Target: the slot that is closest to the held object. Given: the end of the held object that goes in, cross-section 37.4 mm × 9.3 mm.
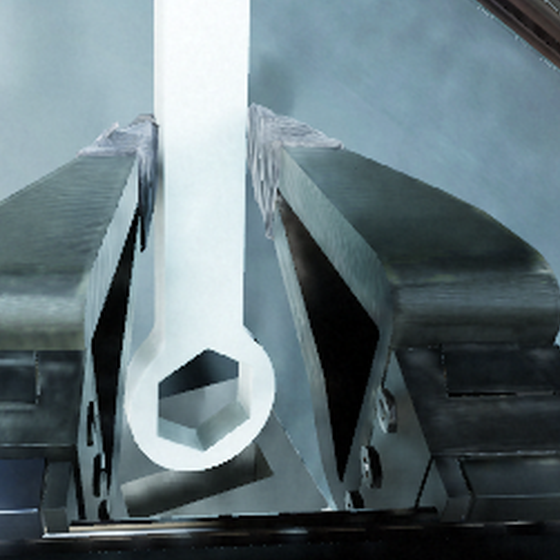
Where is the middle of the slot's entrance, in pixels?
(197, 480)
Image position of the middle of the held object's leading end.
(199, 457)
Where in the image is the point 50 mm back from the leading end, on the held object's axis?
(200, 272)
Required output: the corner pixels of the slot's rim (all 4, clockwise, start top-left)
(120, 484), (256, 442), (274, 475), (130, 523)
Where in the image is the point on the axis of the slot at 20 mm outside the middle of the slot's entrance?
(198, 422)
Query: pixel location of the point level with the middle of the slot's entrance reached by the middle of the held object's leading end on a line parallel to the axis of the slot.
(198, 480)
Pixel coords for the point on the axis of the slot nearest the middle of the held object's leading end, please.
(198, 456)
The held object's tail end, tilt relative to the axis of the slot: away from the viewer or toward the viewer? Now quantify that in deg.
Away, 11.0 deg
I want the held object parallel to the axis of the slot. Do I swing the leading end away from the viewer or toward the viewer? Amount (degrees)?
Away, 11.0 deg
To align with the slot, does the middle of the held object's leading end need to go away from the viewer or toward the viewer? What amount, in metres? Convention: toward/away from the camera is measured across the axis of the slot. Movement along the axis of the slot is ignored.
Away, 0.0002 m
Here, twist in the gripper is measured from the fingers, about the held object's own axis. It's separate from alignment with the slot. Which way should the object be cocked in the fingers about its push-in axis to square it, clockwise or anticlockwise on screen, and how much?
clockwise, 15.9°
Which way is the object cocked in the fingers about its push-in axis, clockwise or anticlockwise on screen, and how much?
anticlockwise, 15.9°
